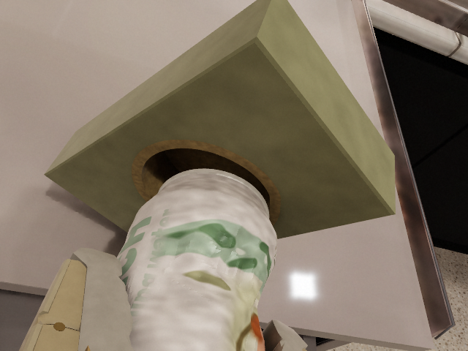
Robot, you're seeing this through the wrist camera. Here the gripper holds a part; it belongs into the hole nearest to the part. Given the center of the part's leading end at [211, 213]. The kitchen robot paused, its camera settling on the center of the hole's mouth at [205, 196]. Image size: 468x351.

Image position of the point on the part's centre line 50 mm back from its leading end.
[190, 305]

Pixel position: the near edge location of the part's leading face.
[226, 170]

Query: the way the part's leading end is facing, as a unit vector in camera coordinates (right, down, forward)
[0.11, -0.63, 0.77]

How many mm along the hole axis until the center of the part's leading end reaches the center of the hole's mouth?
8.0 mm

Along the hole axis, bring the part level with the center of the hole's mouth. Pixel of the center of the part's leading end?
[216, 199]

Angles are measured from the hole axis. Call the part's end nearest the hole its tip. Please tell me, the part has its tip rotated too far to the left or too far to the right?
Too far to the left.

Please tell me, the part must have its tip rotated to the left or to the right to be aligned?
To the right.

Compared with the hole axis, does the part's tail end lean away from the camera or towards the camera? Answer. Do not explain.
Towards

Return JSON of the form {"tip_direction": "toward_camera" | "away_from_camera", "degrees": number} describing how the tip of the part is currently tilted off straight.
{"tip_direction": "away_from_camera", "degrees": 13}
